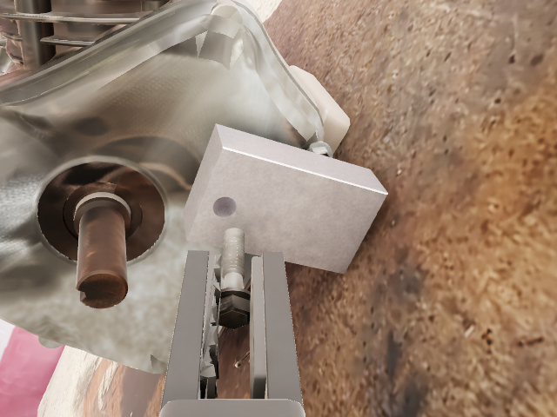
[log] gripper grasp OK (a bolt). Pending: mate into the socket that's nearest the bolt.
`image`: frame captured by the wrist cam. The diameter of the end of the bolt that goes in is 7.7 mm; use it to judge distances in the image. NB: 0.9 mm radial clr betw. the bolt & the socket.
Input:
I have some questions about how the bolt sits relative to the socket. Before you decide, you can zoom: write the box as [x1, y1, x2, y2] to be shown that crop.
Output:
[180, 180, 330, 330]
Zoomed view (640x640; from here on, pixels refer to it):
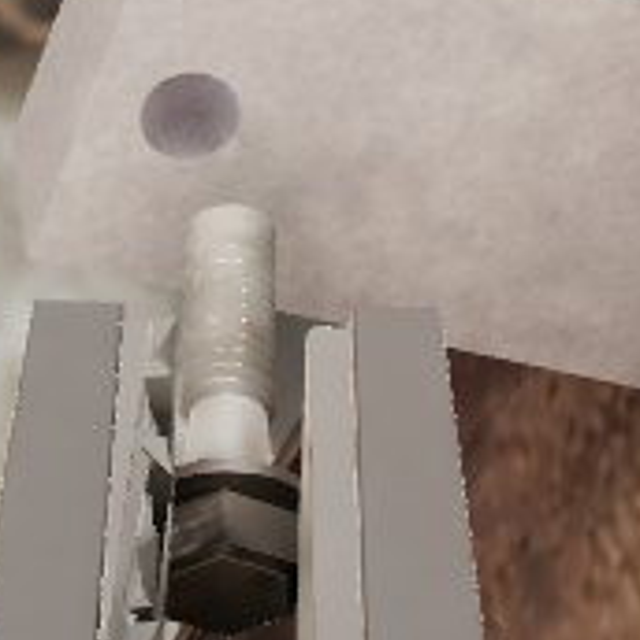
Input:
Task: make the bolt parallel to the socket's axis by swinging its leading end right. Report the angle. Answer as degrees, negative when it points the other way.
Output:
-11
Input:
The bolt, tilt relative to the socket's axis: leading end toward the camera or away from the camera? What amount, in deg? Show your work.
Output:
If it were straight, the bolt would be seen about 35° from end-on
It's seen about 47° from end-on
Its back end leans 47 - 35 = 12° away from the camera, so its leading end points toward the camera
Final answer: Toward, 12°
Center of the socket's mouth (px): (190,116)
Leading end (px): (231,235)
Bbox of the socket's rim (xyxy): [139, 72, 240, 159]
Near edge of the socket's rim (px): (179,73)
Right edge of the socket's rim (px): (239,103)
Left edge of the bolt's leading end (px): (186,240)
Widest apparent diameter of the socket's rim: 102 px
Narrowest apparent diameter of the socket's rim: 86 px
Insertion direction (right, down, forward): [-0.21, -0.51, 0.83]
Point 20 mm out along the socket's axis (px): (219,233)
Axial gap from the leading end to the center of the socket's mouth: 20.9 mm
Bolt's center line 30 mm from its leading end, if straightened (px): (287,451)
